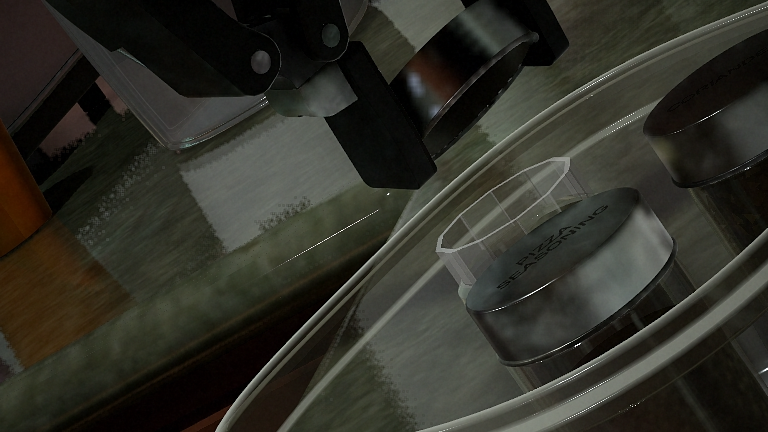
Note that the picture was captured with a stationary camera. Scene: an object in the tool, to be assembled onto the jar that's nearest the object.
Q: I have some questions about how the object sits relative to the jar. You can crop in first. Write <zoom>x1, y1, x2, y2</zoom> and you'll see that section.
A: <zoom>348, 0, 768, 420</zoom>
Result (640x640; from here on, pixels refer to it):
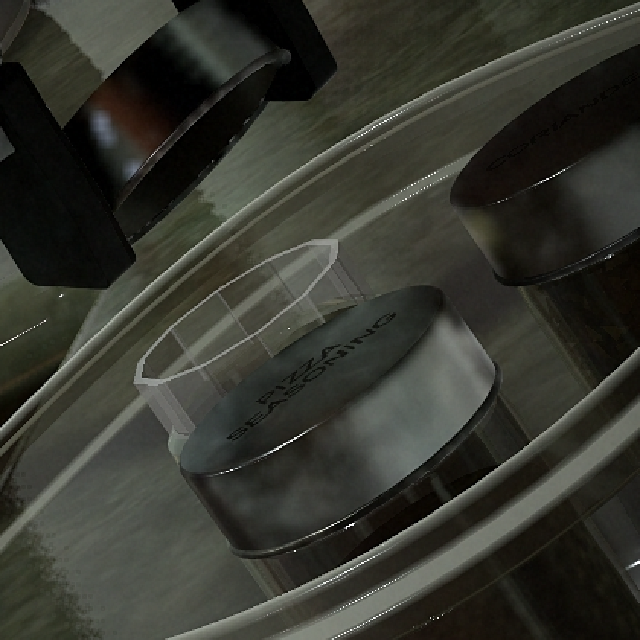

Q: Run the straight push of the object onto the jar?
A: No. Tilt the object's rear end 12° to the right and 21° toward the viewer, pivoting on its leading end. Shift the object 7.0 mm to the left and 3.0 mm toward the viewer. Then guide it straight on.
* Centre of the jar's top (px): (235, 311)
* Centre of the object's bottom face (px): (189, 161)
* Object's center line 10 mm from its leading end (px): (142, 116)
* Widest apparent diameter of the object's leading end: 296 px
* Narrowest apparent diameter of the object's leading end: 48 px
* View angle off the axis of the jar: 76°
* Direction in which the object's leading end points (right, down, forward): [0.71, 0.69, -0.16]
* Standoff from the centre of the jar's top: 22.5 mm
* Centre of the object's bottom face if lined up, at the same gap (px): (153, 191)
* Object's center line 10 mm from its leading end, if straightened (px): (152, 108)
